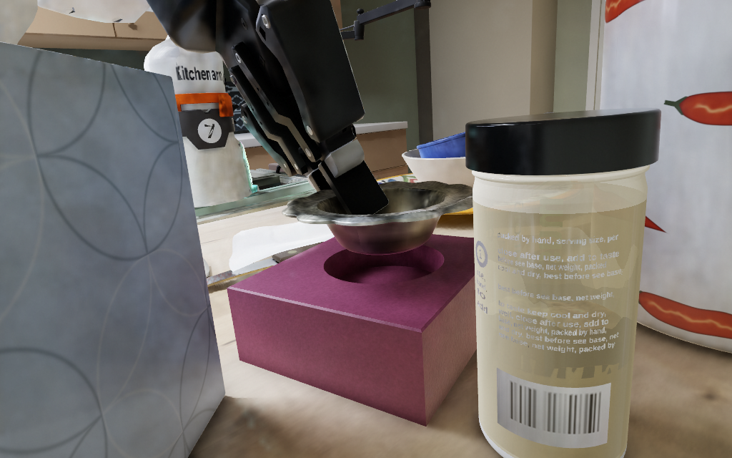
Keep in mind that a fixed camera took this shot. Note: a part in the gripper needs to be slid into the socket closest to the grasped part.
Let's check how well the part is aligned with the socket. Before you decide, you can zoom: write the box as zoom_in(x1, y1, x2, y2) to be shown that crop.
zoom_in(240, 130, 500, 390)
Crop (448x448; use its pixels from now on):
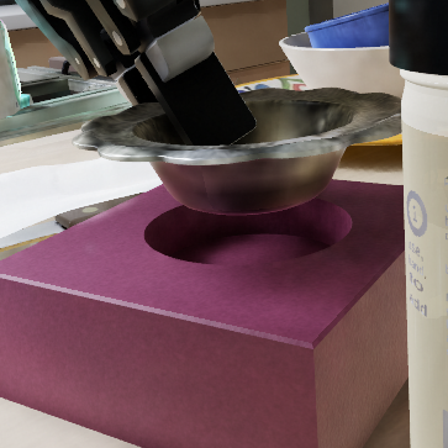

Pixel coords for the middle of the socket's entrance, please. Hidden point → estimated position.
(247, 224)

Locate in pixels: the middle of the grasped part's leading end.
(250, 196)

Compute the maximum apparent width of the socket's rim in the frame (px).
208 px

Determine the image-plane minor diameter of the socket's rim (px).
71 px

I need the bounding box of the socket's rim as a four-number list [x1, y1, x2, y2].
[144, 192, 351, 264]

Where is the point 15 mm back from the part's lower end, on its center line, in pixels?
(246, 145)

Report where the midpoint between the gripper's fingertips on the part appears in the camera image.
(215, 149)

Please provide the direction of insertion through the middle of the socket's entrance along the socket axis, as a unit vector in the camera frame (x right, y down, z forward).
[0.08, 0.96, 0.27]

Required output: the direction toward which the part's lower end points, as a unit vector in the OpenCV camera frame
[0.08, 0.96, 0.25]

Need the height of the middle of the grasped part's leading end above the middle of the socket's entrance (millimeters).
10.2 mm

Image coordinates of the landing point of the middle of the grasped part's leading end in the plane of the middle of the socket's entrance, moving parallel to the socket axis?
(252, 229)

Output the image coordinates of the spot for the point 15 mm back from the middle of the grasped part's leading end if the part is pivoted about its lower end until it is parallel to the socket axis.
(246, 145)

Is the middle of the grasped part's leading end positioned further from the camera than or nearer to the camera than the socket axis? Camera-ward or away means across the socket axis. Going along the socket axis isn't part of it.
nearer

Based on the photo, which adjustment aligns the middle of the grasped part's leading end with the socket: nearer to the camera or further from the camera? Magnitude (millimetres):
further, 5.2 mm

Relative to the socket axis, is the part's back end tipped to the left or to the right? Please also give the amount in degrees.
0 degrees

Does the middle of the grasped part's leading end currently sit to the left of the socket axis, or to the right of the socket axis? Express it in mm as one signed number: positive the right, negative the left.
1.5

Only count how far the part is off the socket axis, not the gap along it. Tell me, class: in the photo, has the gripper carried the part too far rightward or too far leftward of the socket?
It has carried it too far rightward.
